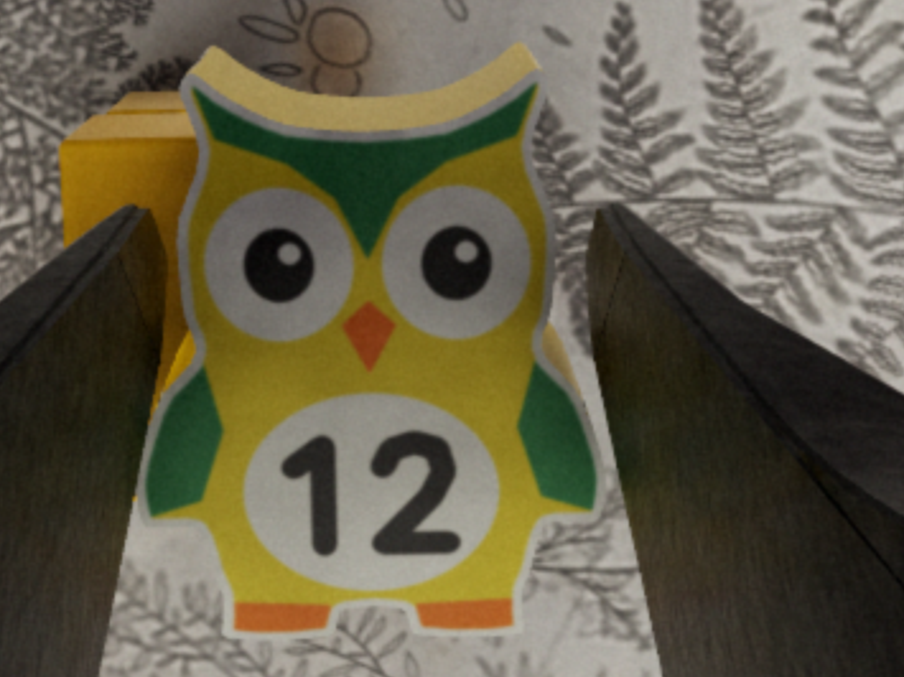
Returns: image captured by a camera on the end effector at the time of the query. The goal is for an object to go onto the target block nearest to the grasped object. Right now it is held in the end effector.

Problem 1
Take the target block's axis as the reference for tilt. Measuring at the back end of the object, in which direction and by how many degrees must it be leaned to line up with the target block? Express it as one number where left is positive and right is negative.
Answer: -3°
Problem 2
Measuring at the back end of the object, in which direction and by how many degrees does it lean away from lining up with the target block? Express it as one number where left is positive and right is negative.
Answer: +3°
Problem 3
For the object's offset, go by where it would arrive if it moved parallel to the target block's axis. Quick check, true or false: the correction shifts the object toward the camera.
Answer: False
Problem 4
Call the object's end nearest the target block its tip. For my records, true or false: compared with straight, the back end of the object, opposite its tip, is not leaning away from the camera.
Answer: False
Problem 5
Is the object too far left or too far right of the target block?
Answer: right
